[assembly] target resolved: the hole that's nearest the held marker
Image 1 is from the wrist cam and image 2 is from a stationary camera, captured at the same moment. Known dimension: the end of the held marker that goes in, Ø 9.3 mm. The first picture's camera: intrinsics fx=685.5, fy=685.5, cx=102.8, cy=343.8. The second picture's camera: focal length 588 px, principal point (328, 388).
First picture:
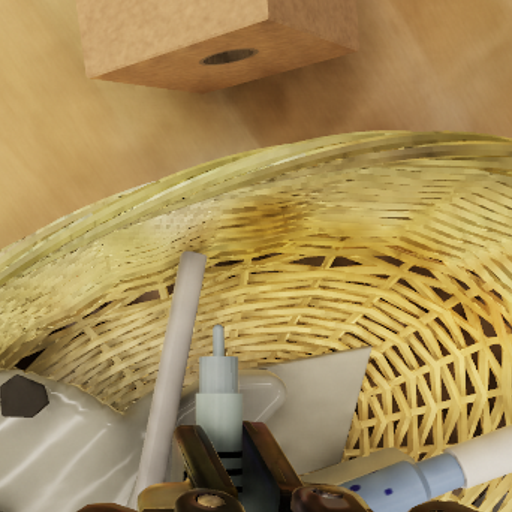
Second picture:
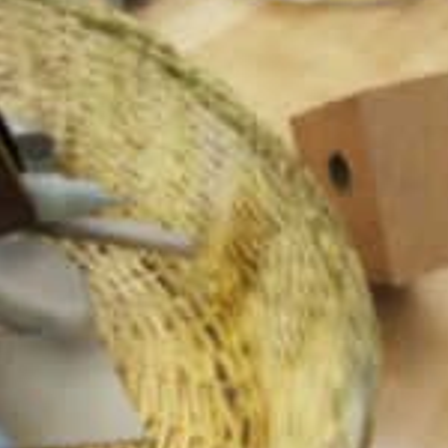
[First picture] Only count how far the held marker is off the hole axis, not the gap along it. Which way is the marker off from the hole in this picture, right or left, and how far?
Left, 9.2 mm

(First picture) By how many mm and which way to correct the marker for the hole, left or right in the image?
9.2 mm right

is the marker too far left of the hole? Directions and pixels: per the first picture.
yes

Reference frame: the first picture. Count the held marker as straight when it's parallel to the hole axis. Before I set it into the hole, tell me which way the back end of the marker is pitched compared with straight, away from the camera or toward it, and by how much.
Toward the camera by 15°

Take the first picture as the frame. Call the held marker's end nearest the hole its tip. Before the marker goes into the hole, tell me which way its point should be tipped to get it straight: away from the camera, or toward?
Toward

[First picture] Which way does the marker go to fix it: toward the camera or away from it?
Away from the camera, 3.4 mm.

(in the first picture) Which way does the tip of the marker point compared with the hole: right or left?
Right
